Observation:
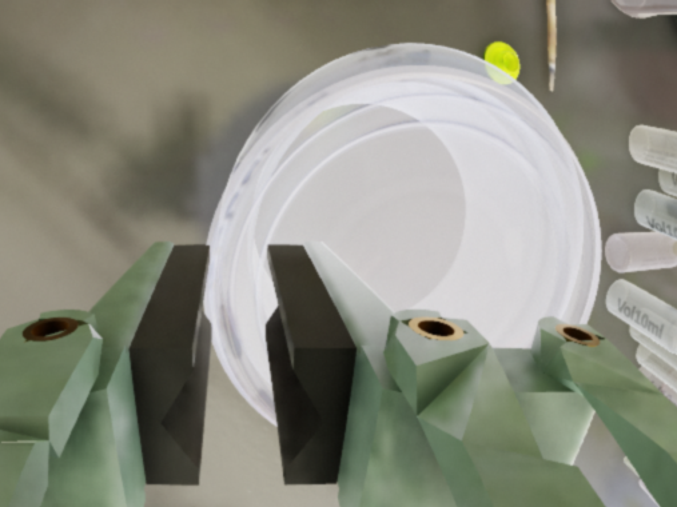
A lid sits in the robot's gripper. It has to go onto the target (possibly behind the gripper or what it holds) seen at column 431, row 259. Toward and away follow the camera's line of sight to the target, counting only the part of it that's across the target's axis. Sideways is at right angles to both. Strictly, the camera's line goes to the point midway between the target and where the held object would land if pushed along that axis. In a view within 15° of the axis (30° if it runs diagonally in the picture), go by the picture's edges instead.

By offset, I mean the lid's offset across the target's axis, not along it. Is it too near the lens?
Yes
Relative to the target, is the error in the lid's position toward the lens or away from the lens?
Toward the lens
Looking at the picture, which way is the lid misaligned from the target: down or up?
Down
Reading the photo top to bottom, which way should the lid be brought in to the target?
Toward the top
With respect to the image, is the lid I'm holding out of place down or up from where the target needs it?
down
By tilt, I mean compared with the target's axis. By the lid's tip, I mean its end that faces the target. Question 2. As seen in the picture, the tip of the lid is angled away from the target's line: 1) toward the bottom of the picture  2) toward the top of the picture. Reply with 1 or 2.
2
